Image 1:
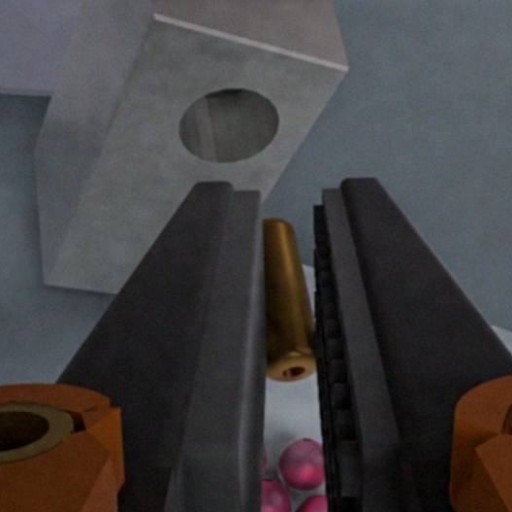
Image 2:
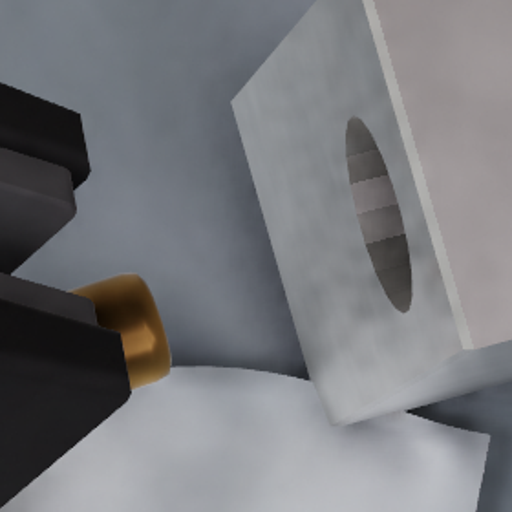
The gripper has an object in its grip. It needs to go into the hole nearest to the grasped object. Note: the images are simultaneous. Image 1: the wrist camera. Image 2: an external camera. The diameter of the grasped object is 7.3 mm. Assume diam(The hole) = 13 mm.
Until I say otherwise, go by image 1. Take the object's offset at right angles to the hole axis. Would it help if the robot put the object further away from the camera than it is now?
No
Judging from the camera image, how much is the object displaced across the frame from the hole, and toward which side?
2.1 mm toward the right
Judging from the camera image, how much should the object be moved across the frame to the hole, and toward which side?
2.1 mm toward the left
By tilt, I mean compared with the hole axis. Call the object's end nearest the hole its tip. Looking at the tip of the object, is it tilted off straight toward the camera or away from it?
Toward
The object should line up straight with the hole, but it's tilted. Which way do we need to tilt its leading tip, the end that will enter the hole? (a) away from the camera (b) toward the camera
a
